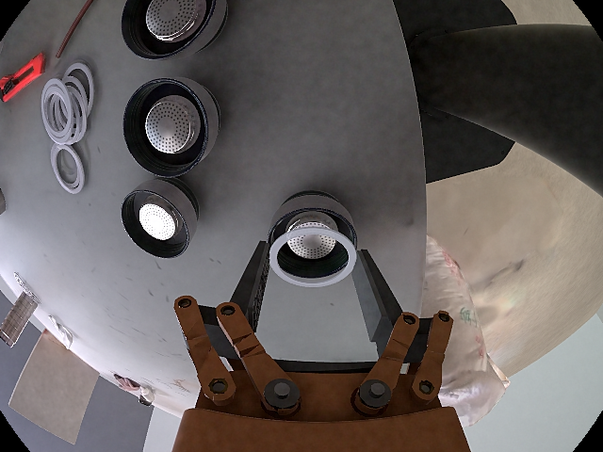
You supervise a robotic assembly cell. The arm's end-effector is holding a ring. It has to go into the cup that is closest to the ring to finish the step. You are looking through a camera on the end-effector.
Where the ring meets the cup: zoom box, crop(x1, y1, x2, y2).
crop(200, 150, 370, 320)
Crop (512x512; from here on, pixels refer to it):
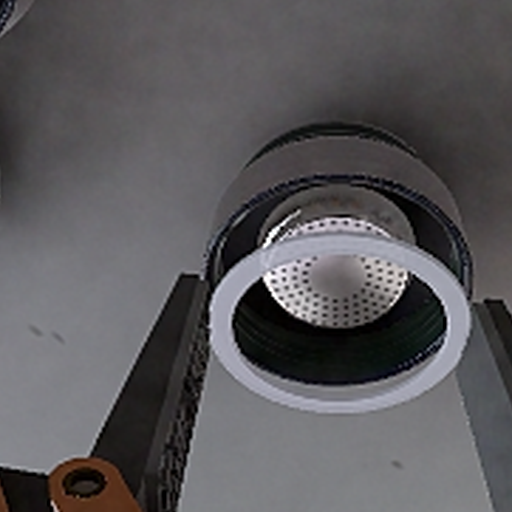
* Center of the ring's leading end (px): [339, 330]
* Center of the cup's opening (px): [337, 293]
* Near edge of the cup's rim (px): [334, 180]
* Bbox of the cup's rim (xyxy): [209, 181, 466, 382]
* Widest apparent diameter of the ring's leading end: 261 px
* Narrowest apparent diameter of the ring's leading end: 178 px
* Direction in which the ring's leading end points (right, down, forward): [0.03, -0.64, 0.77]
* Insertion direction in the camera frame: [0.02, -0.56, 0.83]
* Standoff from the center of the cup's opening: 1.89 cm
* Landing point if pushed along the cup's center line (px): [337, 278]
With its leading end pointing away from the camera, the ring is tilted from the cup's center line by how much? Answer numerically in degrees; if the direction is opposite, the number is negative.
-5.3
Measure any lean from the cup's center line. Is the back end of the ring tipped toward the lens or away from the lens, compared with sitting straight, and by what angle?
Away from the lens, 5.3°
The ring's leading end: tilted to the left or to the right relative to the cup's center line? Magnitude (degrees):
1.4 deg right
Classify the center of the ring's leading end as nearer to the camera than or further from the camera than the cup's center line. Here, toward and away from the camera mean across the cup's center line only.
Nearer
